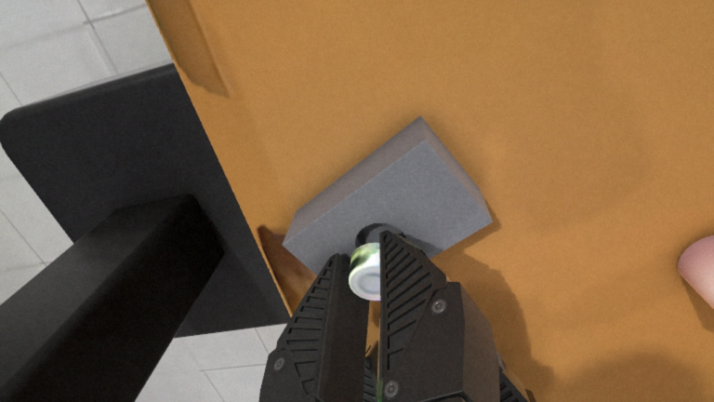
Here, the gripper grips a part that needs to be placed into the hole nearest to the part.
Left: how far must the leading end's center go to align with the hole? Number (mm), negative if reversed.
-2
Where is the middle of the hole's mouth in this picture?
(381, 244)
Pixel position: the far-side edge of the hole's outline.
(379, 265)
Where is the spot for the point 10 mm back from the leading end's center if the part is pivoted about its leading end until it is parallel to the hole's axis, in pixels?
(375, 273)
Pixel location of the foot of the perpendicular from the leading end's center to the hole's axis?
(380, 248)
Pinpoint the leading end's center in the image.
(376, 259)
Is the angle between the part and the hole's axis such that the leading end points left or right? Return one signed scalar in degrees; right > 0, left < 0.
-1
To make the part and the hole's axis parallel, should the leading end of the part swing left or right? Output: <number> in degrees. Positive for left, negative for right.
-1
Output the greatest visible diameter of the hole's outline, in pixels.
52 px
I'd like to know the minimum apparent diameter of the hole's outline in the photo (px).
42 px
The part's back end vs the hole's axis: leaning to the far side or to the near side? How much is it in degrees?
Far side, 6 degrees
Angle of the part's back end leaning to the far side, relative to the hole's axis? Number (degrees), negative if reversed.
6
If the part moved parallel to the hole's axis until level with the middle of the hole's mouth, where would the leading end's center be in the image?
(376, 255)
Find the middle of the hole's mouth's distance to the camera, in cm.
17.8 cm
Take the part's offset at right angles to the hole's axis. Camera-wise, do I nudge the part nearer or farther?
nearer
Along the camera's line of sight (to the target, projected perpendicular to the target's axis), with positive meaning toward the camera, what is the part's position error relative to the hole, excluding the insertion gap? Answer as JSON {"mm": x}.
{"mm": -6}
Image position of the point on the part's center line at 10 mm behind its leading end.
(375, 275)
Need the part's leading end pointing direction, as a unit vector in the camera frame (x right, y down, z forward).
[0.07, -0.59, 0.80]
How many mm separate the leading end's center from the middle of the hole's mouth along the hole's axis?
3 mm
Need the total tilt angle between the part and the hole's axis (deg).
6 degrees
